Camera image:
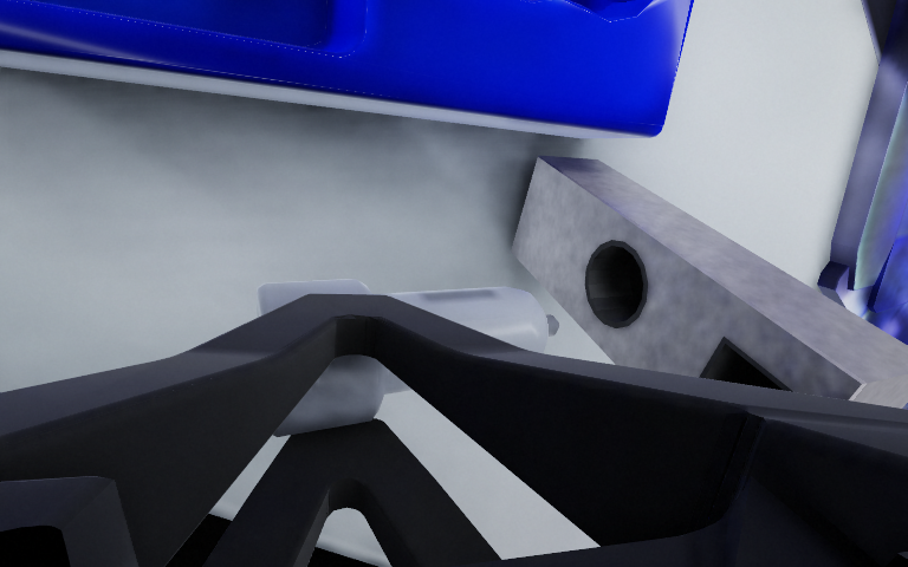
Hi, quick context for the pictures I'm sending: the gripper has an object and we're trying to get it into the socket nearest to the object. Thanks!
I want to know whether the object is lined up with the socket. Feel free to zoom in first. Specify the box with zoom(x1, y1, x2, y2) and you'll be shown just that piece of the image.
zoom(490, 150, 810, 470)
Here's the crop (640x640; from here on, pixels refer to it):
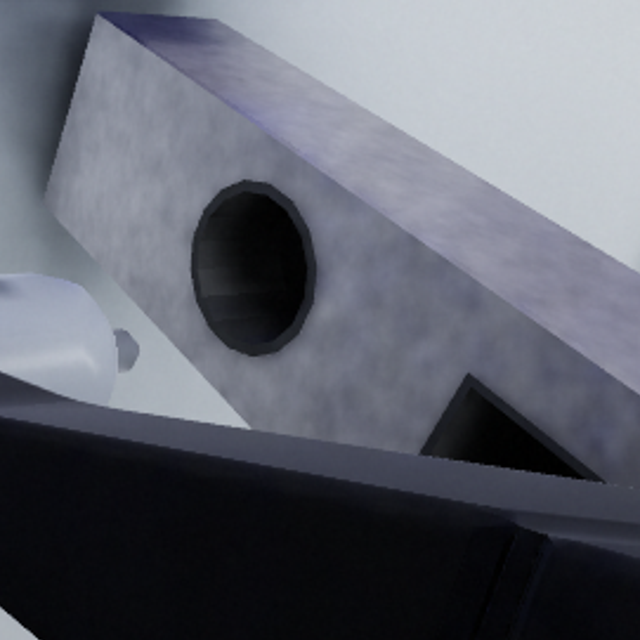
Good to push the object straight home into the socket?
No. Shift the object 8 mm toward the top of the picture and 5 mm away from the viewer. Then guide it straight in.
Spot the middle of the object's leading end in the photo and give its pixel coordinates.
(134, 349)
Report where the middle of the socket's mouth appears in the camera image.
(248, 268)
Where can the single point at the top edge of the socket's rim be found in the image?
(240, 192)
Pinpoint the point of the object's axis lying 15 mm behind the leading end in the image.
(16, 362)
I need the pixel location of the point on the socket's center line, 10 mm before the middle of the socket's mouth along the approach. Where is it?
(184, 272)
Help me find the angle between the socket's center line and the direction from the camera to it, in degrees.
47°
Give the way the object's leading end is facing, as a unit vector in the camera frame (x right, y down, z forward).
[0.91, -0.05, 0.42]
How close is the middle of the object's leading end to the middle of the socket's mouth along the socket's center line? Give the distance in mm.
22 mm
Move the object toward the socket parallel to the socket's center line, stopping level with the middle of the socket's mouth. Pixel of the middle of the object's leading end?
(286, 334)
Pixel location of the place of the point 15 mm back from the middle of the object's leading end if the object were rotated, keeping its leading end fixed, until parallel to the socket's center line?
(16, 361)
